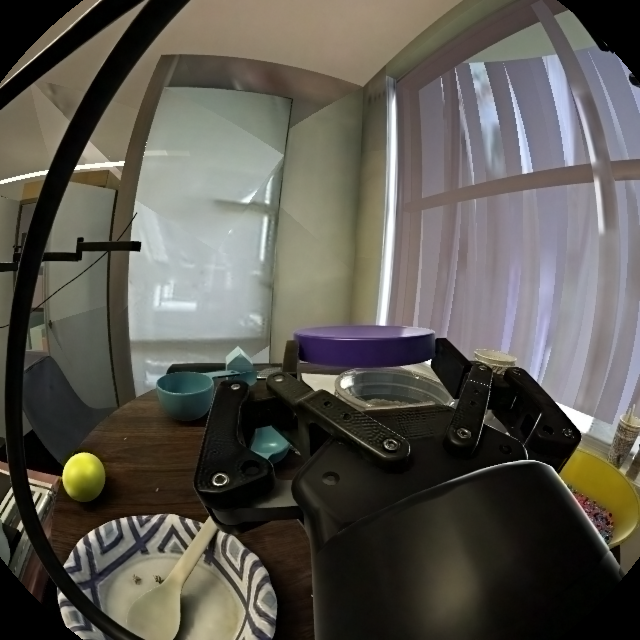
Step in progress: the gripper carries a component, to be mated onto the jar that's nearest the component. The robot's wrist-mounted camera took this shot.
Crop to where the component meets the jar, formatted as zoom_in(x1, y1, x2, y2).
zoom_in(120, 140, 500, 520)
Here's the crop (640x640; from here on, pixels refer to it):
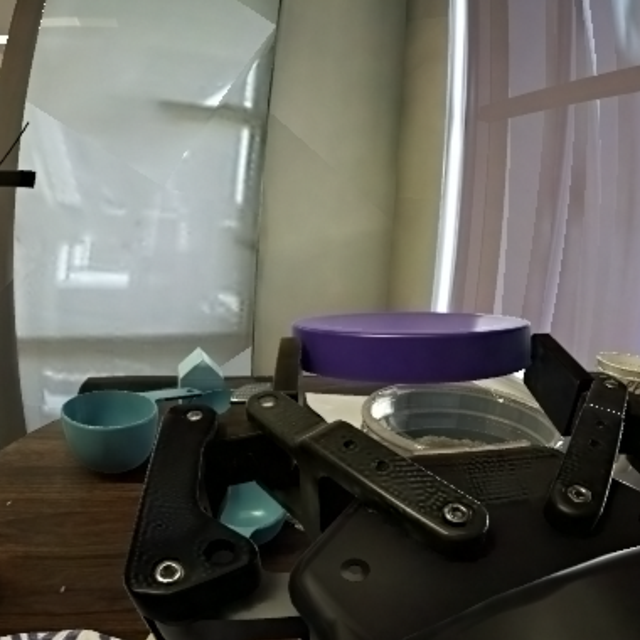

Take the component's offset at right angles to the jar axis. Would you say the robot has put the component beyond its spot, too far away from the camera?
No

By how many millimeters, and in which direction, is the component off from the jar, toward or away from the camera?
9.5 mm toward the camera

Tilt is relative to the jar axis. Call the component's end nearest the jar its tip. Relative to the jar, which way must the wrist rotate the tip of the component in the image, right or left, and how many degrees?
Left, 7 degrees

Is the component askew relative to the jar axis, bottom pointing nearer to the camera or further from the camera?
nearer

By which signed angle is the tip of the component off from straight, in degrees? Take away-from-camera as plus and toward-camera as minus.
-4°

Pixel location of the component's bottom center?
[410, 357]

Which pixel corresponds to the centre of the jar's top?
[465, 412]

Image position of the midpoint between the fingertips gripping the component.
[412, 343]

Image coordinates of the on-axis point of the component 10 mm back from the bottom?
[411, 331]

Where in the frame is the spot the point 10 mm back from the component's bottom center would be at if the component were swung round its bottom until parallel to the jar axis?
[413, 332]

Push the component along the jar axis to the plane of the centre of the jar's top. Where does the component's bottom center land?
[403, 411]
